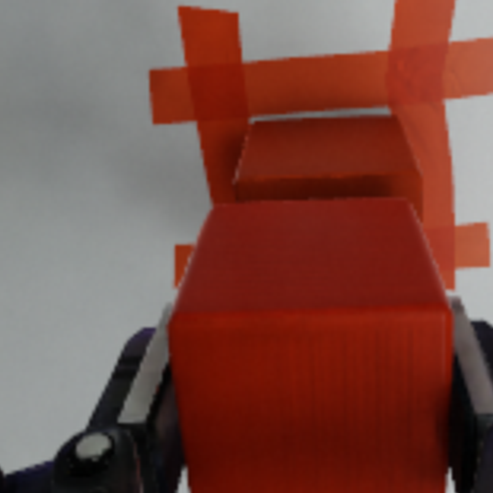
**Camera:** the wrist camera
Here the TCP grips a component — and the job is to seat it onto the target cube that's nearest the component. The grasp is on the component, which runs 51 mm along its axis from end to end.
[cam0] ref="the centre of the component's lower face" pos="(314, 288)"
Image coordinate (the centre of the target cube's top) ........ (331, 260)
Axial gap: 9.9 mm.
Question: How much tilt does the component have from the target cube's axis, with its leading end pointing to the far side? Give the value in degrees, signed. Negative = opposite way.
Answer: 3

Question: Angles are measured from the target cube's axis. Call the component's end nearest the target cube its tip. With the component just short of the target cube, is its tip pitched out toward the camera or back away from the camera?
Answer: Back away from the camera

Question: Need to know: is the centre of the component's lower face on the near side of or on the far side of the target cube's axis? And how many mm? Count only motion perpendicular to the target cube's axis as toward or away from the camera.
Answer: Far side, 2 mm

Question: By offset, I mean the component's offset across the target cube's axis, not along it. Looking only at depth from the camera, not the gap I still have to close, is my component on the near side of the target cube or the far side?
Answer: It's on the far side.

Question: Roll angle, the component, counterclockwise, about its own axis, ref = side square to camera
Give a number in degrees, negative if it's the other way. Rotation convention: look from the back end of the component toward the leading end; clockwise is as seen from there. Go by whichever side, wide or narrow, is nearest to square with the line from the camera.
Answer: 3

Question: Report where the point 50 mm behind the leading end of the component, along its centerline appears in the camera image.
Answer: (311, 431)

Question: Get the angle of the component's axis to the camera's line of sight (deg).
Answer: 30 degrees

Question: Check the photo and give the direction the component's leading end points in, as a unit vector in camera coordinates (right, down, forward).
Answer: [-0.01, -0.35, 0.94]

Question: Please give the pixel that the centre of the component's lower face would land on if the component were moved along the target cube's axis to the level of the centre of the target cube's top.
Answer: (315, 267)

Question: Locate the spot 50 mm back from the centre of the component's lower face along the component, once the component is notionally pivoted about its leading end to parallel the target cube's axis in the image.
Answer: (311, 442)
